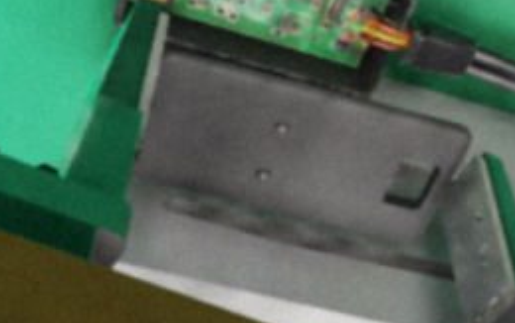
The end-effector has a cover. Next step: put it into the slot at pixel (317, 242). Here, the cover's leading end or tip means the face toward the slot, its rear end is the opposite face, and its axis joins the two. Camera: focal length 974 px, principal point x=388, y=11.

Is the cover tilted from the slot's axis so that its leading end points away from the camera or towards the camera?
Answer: Towards
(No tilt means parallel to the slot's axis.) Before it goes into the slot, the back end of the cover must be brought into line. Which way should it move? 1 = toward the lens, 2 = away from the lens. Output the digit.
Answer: 1
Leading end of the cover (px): x=271, y=210
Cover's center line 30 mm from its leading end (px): x=314, y=109
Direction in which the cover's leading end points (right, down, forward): [-0.35, 0.79, 0.51]
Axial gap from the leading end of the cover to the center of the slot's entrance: 2.6 mm
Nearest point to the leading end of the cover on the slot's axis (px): x=321, y=234
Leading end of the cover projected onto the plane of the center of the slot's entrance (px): x=268, y=217
